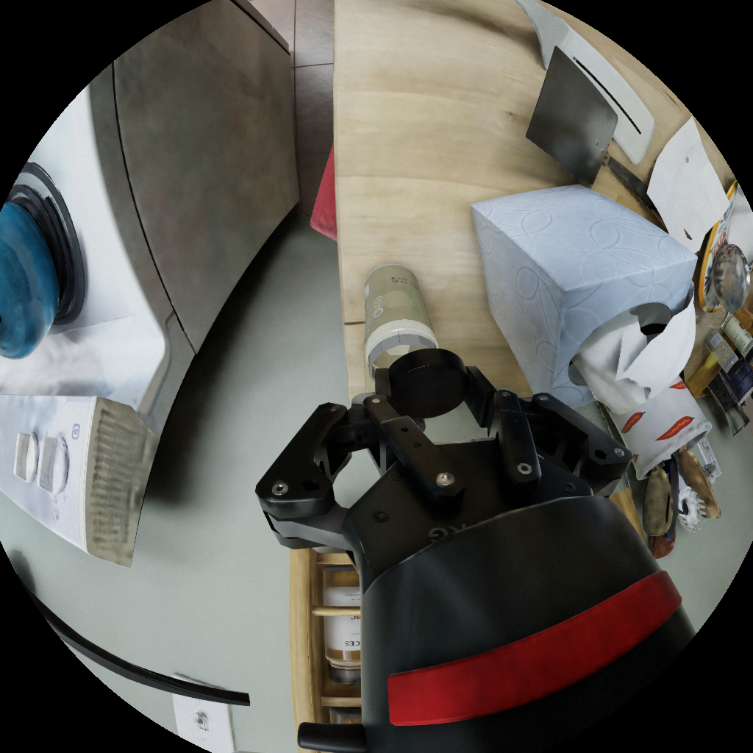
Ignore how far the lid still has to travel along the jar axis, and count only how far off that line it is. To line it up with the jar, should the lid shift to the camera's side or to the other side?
the camera's side

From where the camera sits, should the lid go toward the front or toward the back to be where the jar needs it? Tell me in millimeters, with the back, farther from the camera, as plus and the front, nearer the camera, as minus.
-5.0 mm

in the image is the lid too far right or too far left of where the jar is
too far right
